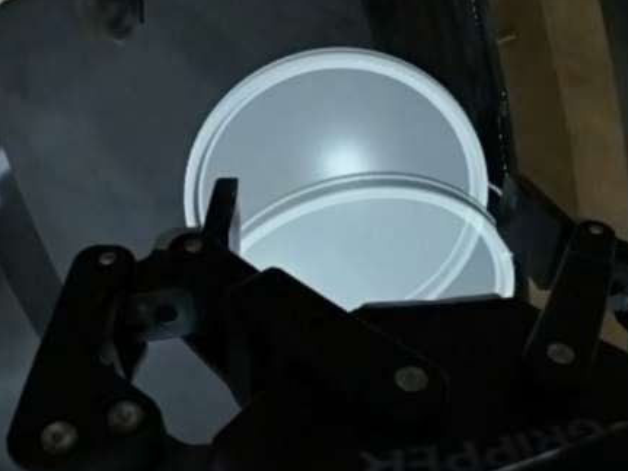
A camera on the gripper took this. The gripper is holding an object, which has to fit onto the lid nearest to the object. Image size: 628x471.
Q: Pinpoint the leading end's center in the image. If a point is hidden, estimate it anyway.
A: (361, 311)

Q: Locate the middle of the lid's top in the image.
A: (340, 211)

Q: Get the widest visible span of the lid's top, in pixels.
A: 307 px

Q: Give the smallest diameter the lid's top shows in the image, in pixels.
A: 282 px

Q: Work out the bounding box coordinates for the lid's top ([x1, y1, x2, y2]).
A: [183, 52, 488, 336]

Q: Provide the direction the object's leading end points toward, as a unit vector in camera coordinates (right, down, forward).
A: [-0.02, -0.40, 0.92]

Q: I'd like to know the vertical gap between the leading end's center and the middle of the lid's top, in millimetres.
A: 15 mm

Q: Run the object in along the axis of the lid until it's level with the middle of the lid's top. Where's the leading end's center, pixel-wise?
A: (356, 290)

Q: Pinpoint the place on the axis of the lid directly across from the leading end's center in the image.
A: (343, 228)

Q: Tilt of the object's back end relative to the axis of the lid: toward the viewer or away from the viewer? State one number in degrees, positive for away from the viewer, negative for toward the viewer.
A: 10

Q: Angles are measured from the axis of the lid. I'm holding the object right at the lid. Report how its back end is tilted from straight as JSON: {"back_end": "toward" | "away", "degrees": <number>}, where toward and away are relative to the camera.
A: {"back_end": "away", "degrees": 10}

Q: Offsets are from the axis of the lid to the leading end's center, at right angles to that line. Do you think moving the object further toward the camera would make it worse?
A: No

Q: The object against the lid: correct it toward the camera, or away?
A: toward the camera

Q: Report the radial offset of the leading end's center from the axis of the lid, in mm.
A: 36 mm
